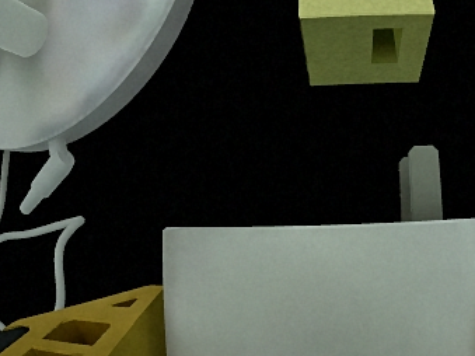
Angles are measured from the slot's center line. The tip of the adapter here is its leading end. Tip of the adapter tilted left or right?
Right

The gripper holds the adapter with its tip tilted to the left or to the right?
The tip is tilted to the right.

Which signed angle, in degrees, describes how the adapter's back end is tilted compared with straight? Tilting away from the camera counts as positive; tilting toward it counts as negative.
+12°

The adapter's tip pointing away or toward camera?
toward

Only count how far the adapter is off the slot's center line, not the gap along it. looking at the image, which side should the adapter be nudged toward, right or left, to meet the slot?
left
